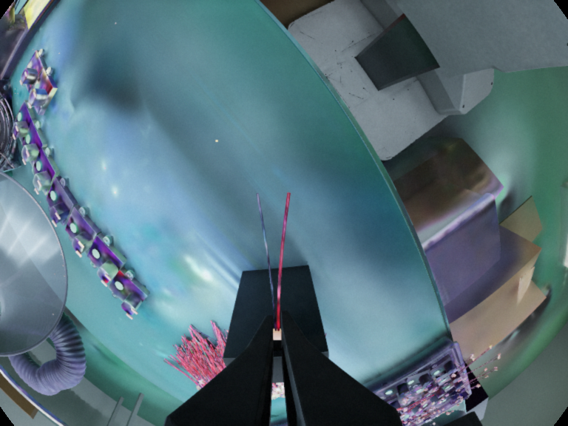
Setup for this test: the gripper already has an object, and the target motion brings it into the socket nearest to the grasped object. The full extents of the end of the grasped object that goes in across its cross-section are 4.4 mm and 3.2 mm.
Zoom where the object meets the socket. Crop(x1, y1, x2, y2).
crop(250, 290, 350, 390)
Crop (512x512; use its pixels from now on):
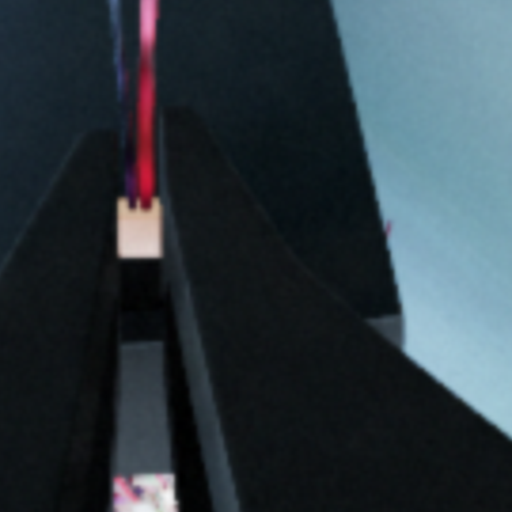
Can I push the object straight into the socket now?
No. Tilt the object's tail end 6° left, pivoting on its leading end. Shift the object 2 mm away from the camera. Then push it straight in.
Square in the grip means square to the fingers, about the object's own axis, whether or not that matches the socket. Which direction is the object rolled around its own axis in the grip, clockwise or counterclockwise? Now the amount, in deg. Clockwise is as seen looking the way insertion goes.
Hard to tell from this view: probably between 22° clockwise and 7° counterclockwise. A closer look or another angle would help.
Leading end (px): [140, 248]
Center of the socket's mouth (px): [143, 285]
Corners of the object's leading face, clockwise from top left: [118, 236], [163, 236], [163, 259], [117, 259]
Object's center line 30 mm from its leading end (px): [135, 6]
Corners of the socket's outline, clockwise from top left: [103, 263], [183, 257], [185, 308], [102, 313]
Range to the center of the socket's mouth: 13.1 cm
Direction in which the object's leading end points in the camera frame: [0.00, 0.96, 0.28]
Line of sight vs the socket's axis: 41°
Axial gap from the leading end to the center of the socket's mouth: 8 mm
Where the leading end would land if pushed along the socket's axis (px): [149, 297]
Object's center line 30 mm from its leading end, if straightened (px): [100, 12]
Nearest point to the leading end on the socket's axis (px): [134, 236]
